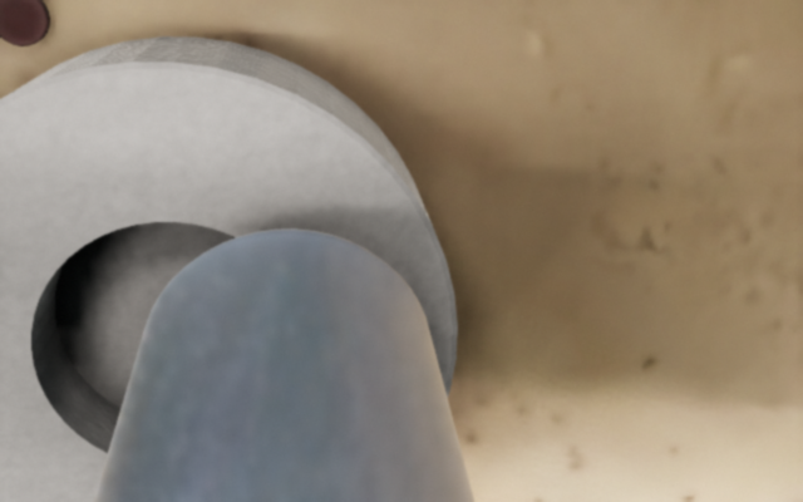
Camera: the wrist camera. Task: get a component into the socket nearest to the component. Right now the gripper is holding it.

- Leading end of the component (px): (289, 351)
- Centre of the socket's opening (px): (174, 351)
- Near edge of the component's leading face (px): (314, 227)
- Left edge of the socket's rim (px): (31, 331)
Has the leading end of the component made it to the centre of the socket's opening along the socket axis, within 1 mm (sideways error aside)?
No
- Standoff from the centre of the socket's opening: 10.2 mm
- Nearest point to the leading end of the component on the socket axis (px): (167, 373)
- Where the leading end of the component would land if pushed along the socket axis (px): (290, 330)
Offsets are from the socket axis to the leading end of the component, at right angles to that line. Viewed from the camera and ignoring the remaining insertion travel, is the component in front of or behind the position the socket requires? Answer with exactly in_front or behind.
in_front
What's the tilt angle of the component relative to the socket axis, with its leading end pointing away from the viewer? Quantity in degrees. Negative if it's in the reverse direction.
-5
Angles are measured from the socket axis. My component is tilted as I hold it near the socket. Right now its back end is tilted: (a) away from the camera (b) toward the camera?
a
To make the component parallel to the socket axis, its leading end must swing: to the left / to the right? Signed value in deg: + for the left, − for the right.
-1
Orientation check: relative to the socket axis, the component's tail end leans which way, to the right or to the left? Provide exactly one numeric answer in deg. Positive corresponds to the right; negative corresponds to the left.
1
